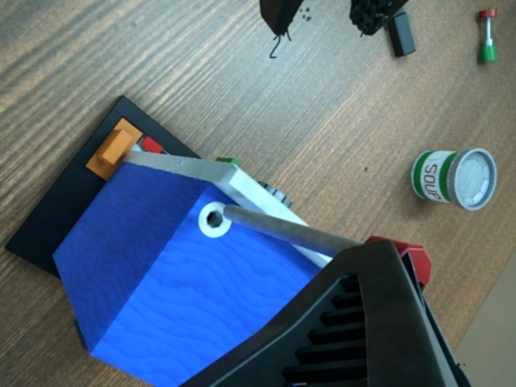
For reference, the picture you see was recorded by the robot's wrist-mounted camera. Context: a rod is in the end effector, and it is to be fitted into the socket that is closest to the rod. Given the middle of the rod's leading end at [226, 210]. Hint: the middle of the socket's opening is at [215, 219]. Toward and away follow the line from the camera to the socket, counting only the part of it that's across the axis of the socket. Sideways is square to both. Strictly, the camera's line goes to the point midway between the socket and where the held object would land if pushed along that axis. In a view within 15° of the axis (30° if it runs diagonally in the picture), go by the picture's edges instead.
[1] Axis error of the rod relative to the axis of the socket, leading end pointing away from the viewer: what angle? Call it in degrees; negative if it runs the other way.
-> 2
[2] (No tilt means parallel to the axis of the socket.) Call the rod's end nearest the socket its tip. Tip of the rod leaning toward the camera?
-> No
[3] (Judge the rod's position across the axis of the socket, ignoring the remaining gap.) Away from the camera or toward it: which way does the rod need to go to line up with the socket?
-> away
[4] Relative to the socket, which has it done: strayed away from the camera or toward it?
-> toward
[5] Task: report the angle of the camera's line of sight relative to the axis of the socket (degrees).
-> 25
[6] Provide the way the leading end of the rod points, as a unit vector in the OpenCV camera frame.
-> [-0.44, -0.09, 0.89]
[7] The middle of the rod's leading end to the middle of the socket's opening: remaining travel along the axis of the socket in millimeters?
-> 14 mm
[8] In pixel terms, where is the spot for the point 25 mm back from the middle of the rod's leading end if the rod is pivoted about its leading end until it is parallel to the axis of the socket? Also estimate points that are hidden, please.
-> [249, 219]
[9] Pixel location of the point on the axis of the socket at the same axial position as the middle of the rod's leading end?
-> [227, 224]
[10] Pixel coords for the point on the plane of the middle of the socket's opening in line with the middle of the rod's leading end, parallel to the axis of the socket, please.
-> [214, 206]
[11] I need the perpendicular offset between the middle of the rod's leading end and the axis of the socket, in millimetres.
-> 7
